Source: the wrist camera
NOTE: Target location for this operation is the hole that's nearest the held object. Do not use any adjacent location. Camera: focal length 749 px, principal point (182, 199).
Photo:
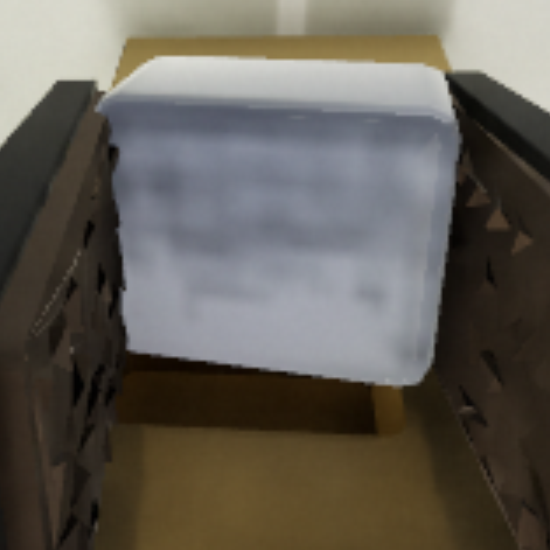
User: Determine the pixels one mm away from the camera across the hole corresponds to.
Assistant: 7.0
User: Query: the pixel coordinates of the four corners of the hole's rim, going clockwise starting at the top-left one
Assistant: (106, 286), (385, 294), (408, 437), (74, 421)
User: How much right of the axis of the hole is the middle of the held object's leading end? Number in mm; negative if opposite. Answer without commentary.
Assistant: +3.3
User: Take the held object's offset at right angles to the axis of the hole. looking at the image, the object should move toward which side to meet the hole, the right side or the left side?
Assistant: the left side
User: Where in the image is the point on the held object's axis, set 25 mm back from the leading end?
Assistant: (277, 103)
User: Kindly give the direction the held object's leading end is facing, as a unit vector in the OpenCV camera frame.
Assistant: [0.03, 0.92, 0.40]
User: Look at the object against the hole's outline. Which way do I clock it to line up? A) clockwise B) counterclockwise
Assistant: B
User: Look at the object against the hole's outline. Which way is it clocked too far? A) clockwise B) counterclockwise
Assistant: A
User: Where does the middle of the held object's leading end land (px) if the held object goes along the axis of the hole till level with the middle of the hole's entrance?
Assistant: (270, 354)
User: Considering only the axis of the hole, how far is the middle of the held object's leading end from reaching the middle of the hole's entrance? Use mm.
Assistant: 4.6 mm
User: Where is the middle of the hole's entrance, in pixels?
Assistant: (240, 353)
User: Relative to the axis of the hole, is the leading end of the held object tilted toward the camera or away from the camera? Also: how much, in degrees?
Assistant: toward, 15°
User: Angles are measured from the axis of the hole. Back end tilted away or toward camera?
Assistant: away
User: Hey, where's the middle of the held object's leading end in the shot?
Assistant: (271, 327)
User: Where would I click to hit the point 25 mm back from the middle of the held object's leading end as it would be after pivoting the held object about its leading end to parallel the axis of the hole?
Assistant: (278, 135)
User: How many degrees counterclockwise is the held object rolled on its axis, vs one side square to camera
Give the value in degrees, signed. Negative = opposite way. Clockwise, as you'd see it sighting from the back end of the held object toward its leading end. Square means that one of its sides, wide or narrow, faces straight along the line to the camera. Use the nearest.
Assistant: -7
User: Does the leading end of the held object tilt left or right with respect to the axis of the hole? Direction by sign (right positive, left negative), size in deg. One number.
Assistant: 0
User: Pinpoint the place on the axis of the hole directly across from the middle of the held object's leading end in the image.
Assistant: (240, 326)
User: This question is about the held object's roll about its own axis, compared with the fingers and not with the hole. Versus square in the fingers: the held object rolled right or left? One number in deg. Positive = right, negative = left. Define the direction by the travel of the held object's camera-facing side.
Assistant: -13
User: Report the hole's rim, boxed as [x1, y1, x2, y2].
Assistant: [74, 286, 408, 437]
